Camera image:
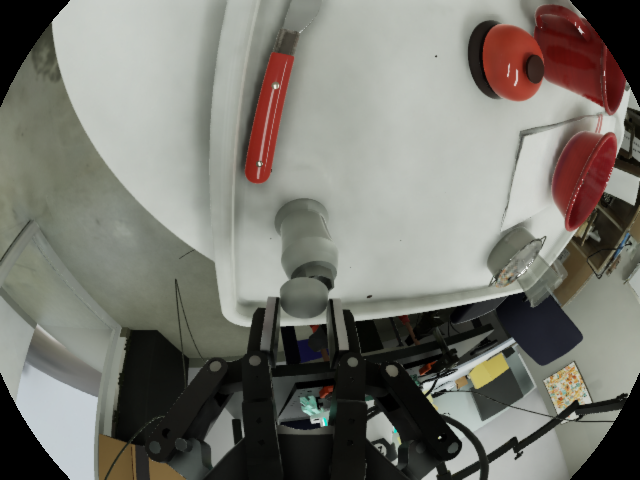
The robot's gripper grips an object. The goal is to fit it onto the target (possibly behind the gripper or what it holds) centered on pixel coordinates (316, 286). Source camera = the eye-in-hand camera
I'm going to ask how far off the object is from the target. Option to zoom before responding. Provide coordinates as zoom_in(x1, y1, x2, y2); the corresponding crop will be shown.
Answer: zoom_in(260, 240, 370, 350)
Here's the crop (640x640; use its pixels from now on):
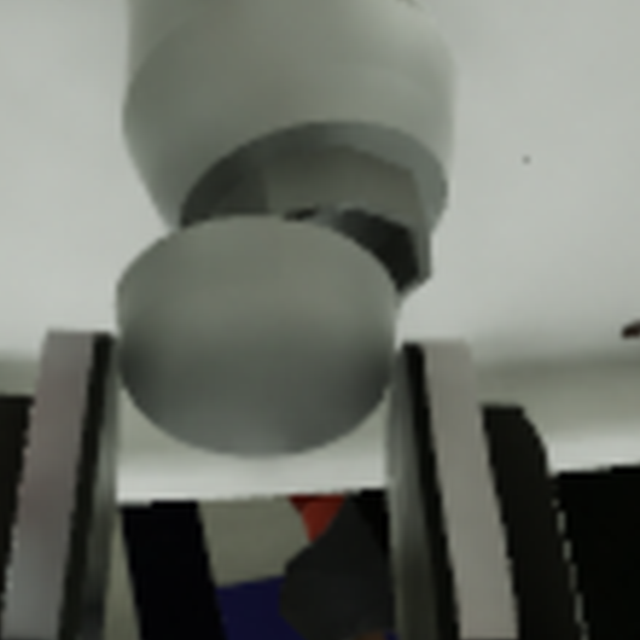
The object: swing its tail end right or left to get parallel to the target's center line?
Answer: Right
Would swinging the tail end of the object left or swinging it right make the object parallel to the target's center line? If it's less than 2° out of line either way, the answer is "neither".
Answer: Right
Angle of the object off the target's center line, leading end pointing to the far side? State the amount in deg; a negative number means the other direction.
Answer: 6
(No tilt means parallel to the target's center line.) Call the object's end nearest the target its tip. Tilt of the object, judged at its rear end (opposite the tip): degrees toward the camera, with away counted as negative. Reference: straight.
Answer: 6°
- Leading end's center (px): (256, 315)
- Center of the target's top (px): (328, 272)
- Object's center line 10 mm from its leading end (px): (255, 391)
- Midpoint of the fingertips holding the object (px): (254, 379)
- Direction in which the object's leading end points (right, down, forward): [-0.04, -0.60, 0.80]
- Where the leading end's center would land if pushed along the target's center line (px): (252, 291)
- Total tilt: 10°
